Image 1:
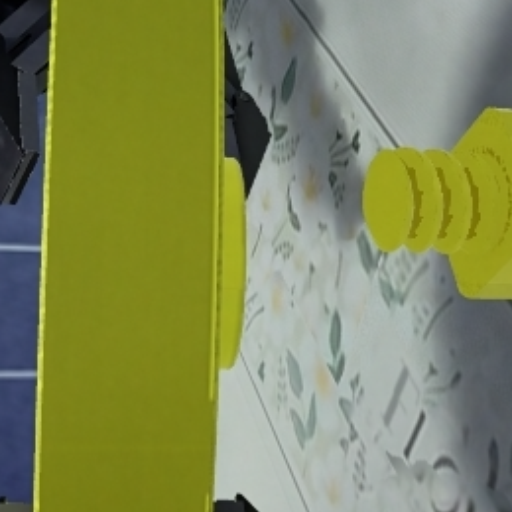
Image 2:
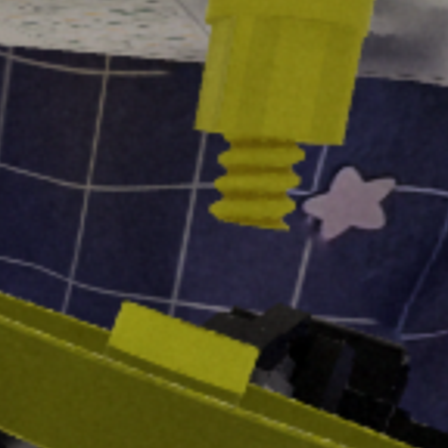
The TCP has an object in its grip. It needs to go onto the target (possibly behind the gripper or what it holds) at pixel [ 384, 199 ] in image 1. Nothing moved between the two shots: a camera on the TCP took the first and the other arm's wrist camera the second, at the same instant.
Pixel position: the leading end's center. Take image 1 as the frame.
(233, 262)

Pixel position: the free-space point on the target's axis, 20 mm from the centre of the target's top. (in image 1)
(296, 195)

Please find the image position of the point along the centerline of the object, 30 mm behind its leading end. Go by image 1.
(79, 259)

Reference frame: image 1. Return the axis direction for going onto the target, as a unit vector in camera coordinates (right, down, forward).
[0.93, 0.06, 0.37]

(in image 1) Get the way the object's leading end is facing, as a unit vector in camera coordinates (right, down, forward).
[0.99, 0.03, 0.12]

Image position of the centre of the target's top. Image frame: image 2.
(252, 223)

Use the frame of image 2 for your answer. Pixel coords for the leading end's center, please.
(190, 324)

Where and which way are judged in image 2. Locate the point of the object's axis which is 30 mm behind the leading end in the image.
(154, 419)

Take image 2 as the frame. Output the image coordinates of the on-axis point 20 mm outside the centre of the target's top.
(239, 294)

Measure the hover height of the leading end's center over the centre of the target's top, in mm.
32.2 mm

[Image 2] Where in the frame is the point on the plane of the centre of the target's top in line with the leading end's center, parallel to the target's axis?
(209, 216)

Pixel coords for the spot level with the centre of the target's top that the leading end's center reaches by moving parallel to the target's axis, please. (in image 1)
(378, 266)

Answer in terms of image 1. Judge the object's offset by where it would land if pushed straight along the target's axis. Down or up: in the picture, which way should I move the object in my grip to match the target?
up

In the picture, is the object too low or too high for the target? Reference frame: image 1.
It's too low in the picture.

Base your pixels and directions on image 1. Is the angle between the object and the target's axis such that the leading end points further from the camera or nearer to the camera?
nearer

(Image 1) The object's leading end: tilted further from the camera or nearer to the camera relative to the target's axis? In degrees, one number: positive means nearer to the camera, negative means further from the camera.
15.0

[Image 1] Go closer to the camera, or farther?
Closer.

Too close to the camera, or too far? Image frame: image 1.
Too far.
